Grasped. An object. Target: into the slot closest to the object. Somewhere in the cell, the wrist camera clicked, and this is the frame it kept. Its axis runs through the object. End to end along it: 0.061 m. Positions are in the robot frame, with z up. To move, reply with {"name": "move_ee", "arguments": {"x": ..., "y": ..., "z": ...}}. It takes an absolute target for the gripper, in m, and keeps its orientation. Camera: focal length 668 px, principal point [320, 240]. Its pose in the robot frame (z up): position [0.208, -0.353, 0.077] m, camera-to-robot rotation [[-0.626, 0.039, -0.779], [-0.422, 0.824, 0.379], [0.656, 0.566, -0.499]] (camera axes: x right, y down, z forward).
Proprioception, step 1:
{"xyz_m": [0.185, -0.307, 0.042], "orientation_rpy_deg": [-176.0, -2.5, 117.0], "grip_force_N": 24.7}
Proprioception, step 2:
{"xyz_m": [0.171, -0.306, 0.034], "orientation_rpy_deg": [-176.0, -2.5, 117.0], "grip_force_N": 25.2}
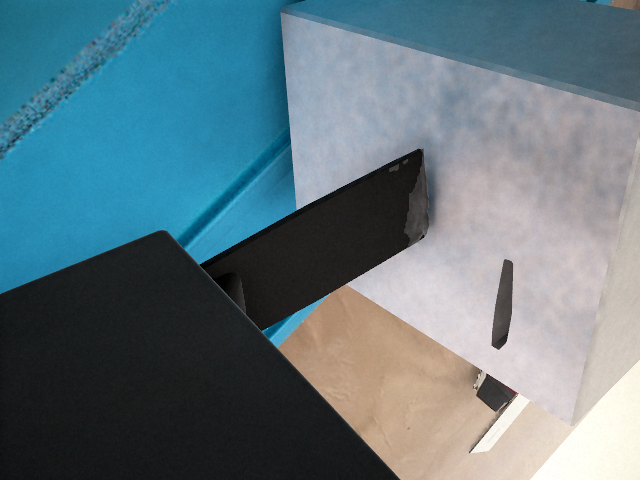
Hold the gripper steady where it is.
{"name": "move_ee", "arguments": {"x": 0.171, "y": -0.306, "z": 0.034}}

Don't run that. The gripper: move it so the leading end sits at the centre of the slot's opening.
{"name": "move_ee", "arguments": {"x": 0.166, "y": -0.298, "z": 0.050}}

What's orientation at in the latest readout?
[-176.0, -2.5, 117.0]
